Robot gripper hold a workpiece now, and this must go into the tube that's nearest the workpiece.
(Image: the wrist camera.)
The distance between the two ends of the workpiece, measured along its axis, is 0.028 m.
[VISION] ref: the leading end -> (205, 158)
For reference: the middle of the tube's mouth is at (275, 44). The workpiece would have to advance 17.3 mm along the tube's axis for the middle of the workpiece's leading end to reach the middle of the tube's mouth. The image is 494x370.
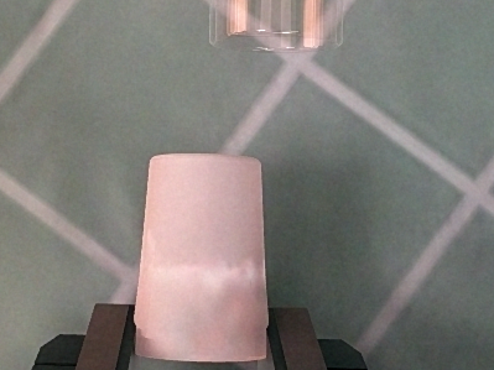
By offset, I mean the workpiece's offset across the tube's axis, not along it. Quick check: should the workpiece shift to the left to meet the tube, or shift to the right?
It should shift to the right.

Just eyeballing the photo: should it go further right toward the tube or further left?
It should go further right.

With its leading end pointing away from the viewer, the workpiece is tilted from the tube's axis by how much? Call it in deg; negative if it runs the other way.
3.9

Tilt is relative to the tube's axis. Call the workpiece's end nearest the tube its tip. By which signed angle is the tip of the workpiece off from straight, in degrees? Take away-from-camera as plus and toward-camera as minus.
+3.9°

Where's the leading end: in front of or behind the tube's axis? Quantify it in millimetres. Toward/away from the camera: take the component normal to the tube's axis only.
in front, 7 mm

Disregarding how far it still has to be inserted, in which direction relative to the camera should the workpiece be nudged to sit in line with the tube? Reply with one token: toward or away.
away
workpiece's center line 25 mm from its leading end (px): (201, 333)
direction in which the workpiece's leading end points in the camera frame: [0.03, -1.00, 0.05]
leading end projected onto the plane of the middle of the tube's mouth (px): (207, 36)
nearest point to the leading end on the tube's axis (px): (272, 160)
